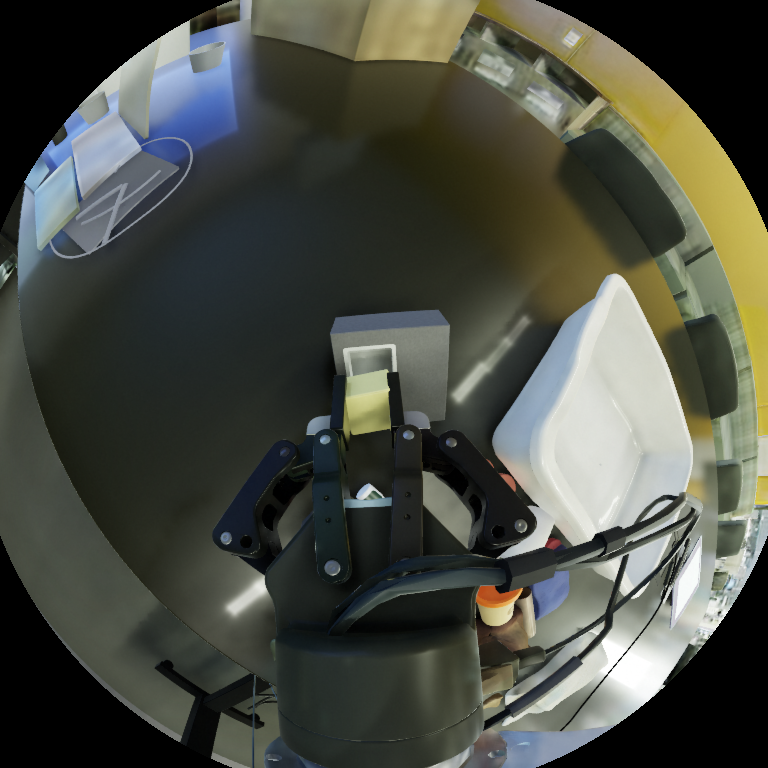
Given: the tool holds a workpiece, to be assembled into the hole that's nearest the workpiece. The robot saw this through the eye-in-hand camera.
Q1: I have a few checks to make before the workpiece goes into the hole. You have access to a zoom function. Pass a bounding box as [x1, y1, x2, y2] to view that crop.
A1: [320, 320, 440, 440]
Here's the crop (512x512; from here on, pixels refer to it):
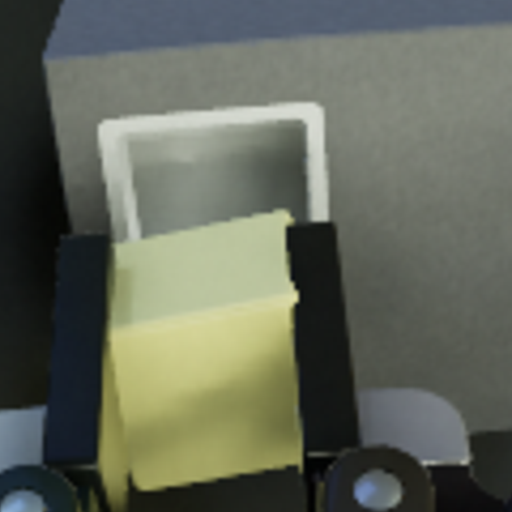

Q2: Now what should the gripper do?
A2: Turn the workpiece 8.0 deg clockwise, as seen from its rear end. Move the workpiece 1 mm right and 5 mm toward the camera. Then slide it straight in.

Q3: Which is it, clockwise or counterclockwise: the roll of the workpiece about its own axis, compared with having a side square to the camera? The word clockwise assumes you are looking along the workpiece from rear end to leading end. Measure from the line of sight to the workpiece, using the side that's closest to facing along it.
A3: counterclockwise
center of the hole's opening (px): [218, 208]
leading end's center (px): [212, 305]
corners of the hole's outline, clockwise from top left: [114, 134], [306, 117], [316, 277], [138, 292]
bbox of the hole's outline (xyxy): [114, 117, 316, 292]
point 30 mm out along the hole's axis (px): [219, 315]
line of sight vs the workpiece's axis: 34.5 deg
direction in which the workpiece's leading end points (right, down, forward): [-0.04, -0.54, 0.84]
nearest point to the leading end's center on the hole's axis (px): [219, 274]
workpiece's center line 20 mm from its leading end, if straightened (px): [213, 390]
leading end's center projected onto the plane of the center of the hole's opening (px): [212, 237]
